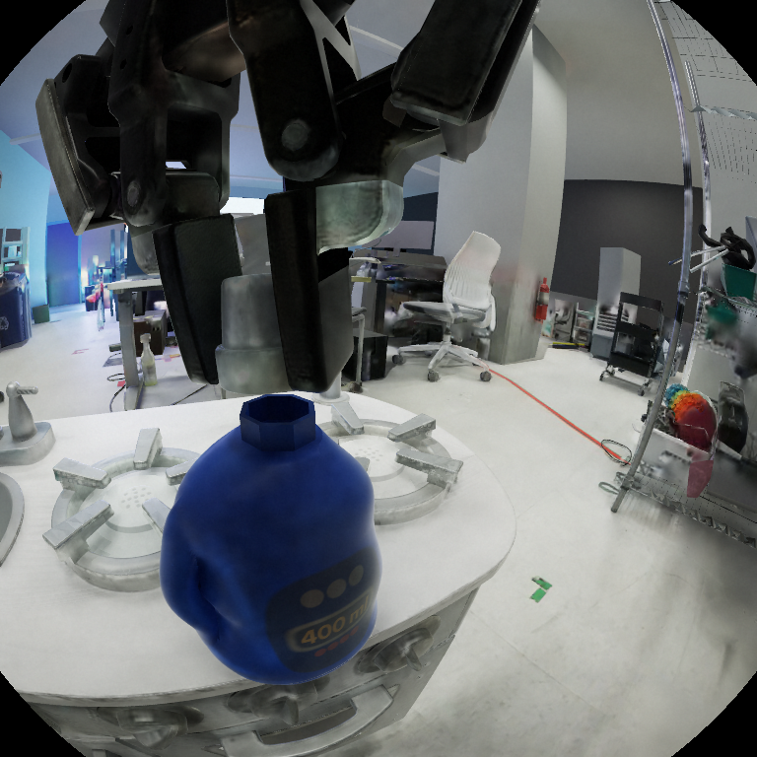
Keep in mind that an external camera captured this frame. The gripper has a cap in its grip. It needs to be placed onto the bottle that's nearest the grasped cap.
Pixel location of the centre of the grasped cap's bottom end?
(271, 378)
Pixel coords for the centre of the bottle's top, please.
(277, 407)
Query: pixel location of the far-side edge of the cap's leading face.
(271, 365)
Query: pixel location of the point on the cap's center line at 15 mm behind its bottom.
(265, 313)
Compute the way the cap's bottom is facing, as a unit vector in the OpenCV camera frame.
[0.02, 0.96, 0.29]
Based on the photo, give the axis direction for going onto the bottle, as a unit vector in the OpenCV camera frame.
[-0.08, 0.95, 0.31]
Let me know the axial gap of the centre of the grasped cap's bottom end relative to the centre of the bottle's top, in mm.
8.0
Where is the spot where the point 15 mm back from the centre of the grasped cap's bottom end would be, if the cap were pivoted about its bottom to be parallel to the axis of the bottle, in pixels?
(271, 313)
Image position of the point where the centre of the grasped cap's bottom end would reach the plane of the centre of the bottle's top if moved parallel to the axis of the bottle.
(272, 410)
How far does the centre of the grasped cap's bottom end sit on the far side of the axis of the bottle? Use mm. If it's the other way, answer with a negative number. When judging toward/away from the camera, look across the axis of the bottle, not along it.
-1.3
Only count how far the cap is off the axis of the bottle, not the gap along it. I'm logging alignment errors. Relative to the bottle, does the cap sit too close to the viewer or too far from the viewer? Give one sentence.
It sits too close to the viewer.
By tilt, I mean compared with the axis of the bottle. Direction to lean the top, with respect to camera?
Toward the camera.
